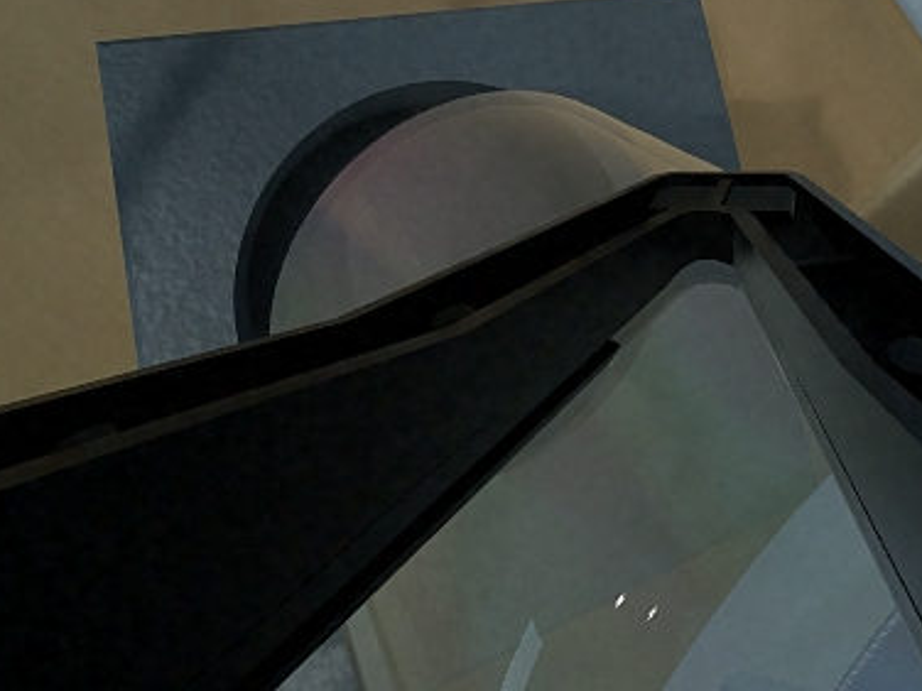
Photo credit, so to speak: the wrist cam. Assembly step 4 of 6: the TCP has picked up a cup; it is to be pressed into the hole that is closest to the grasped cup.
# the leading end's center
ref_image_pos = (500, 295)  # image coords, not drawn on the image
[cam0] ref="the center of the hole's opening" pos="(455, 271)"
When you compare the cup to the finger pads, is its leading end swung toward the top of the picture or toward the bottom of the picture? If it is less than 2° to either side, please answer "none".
none
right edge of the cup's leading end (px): (666, 276)
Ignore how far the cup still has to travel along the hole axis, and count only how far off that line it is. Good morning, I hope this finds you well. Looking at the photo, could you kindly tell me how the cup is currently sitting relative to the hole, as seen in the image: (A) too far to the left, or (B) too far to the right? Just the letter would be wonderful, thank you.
B
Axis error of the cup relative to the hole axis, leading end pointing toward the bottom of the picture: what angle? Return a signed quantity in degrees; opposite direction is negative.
-22
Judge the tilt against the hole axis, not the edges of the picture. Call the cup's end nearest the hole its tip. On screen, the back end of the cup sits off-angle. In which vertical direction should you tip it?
Up
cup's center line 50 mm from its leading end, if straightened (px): (628, 328)
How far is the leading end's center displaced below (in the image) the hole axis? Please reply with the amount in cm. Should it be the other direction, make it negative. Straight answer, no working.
0.33
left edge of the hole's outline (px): (234, 275)
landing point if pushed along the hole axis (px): (476, 289)
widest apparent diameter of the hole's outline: 417 px
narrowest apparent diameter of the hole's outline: 388 px
